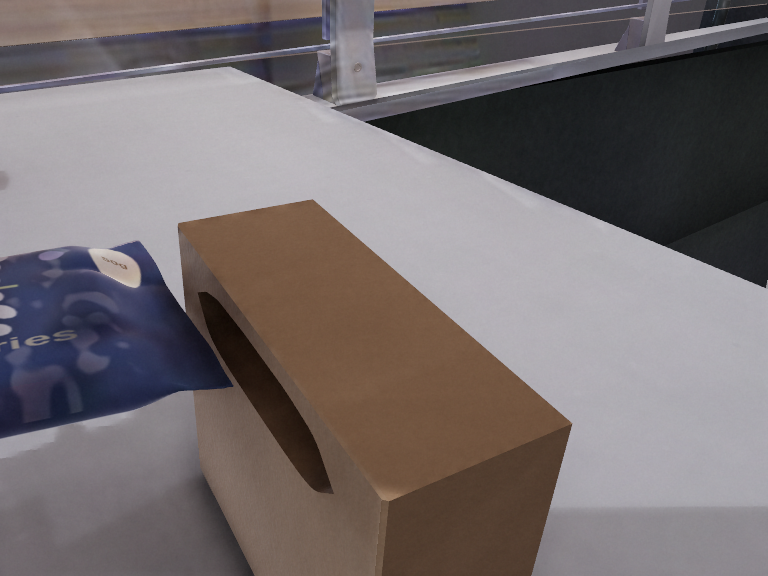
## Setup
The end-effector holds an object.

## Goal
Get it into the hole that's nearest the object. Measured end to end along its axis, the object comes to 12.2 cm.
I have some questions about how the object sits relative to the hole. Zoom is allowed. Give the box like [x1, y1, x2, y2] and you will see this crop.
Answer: [0, 106, 470, 576]
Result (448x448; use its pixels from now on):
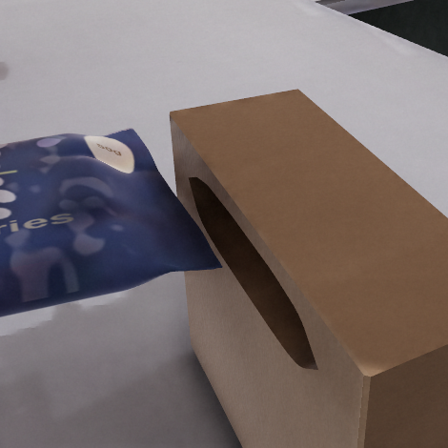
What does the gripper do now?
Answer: Swing the object's tail end 4° toward the bottom of the picture and 3° further from the camera, pivoting on its leading end. Shift the object 19.4 mm toward the bottom of the picture and 28.2 mm nearer to the camera. Then push it straight in.
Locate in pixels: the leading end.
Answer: (173, 187)
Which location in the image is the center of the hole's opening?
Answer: (242, 259)
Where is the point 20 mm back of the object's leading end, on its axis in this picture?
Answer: (86, 201)
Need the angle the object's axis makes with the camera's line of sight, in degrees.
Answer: 75
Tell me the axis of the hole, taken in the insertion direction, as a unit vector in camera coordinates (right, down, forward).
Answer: [0.85, -0.22, 0.47]
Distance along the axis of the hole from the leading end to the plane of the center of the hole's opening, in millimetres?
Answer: 3.7 mm
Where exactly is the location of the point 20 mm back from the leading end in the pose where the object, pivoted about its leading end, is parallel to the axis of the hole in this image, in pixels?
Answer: (86, 207)
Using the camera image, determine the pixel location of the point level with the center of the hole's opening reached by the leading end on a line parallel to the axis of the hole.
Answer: (188, 184)
